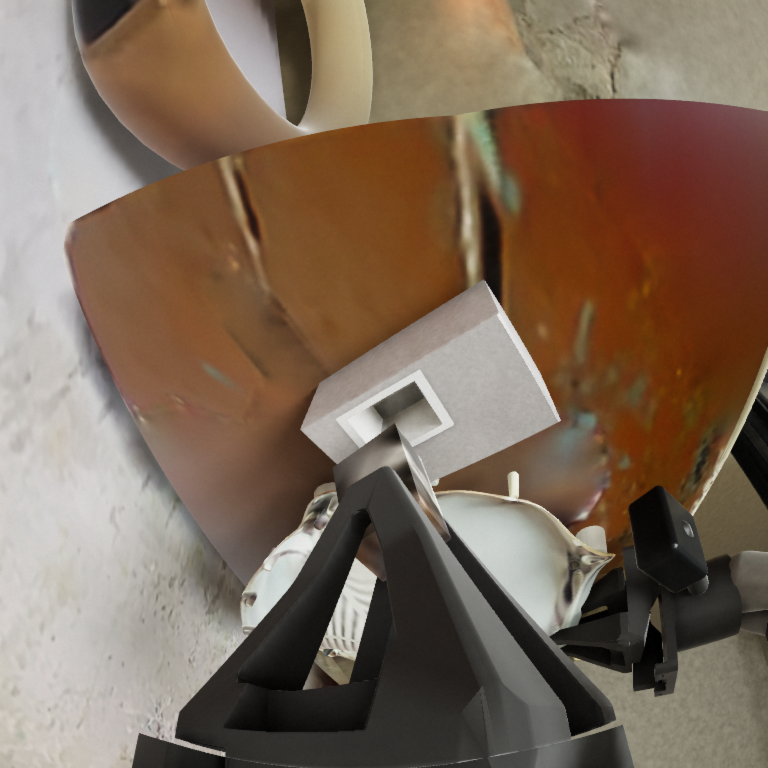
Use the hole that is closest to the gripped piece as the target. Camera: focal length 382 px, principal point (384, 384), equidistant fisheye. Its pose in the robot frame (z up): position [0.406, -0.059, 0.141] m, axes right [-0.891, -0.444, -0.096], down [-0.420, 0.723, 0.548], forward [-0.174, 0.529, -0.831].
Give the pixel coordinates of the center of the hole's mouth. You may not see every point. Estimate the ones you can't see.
(394, 422)
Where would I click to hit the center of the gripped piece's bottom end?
(377, 463)
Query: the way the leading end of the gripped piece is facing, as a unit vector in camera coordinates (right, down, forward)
[-0.11, -0.39, 0.91]
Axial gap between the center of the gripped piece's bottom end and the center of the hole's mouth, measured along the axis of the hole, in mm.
16.6 mm
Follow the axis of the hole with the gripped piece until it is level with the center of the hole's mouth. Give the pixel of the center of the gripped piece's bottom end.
(382, 432)
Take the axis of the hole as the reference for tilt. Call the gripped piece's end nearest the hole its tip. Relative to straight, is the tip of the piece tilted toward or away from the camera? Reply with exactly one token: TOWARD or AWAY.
AWAY
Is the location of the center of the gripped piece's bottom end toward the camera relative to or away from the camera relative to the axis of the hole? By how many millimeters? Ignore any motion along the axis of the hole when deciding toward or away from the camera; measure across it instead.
Away, 5.4 mm
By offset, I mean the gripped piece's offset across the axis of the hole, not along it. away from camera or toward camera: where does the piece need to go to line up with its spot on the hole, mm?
toward camera, 5.4 mm
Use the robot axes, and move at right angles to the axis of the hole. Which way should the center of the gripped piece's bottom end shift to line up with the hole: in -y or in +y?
-y
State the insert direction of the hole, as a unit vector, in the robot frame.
[0.00, 0.00, -1.00]
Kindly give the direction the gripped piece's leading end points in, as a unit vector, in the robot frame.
[0.11, 0.25, -0.96]
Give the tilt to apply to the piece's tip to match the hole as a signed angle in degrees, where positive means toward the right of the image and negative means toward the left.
+11°
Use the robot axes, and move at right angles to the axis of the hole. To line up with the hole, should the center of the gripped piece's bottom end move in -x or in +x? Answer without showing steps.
-x
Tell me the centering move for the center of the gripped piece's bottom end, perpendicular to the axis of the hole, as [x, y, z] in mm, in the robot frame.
[-2.0, -6.5, 0.0]
